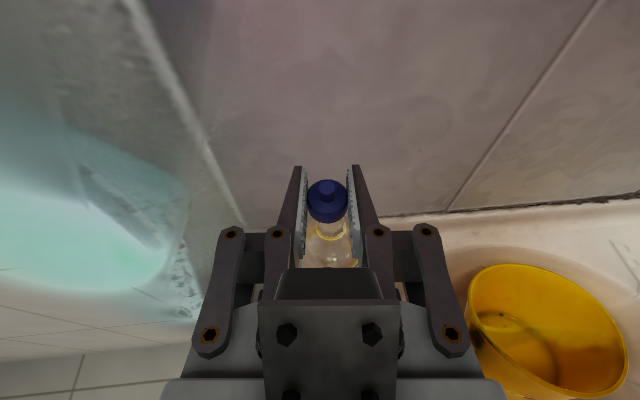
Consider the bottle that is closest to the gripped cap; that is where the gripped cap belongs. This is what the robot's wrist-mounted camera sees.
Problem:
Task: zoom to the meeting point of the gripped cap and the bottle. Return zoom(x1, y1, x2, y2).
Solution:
zoom(280, 160, 380, 260)
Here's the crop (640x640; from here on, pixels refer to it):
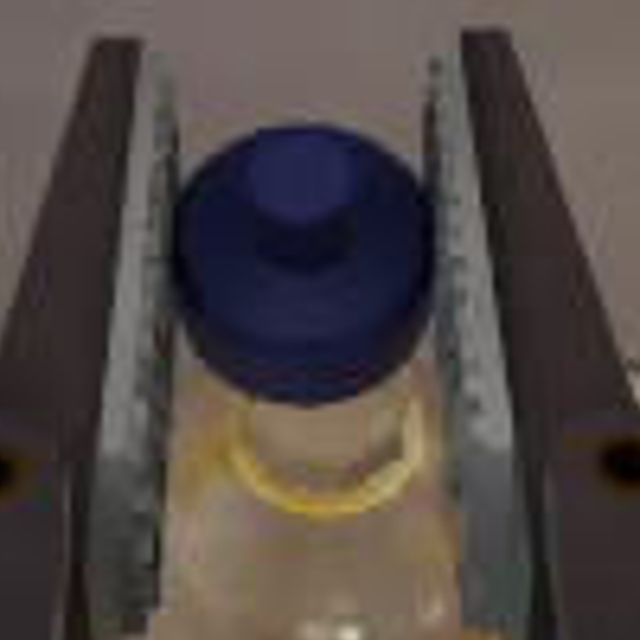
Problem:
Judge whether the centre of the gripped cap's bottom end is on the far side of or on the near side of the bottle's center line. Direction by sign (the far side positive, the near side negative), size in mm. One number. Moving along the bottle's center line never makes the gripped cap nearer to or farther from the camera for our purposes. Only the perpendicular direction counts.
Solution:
-3.1
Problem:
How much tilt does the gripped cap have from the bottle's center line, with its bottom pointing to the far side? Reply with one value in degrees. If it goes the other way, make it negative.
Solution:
+6
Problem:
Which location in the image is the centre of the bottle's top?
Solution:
(325,387)
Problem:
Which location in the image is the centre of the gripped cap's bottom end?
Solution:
(304,287)
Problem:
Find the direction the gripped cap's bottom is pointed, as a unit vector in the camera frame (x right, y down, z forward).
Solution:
[0.04, 0.45, 0.89]
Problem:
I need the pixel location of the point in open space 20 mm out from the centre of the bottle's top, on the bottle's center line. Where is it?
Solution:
(327,291)
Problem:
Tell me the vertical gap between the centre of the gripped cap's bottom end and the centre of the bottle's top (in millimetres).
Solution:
25.9 mm
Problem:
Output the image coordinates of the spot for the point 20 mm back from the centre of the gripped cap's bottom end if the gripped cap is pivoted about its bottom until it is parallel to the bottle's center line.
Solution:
(304,166)
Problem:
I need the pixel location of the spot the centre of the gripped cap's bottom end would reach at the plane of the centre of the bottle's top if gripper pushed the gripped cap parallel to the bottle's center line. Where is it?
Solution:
(304,412)
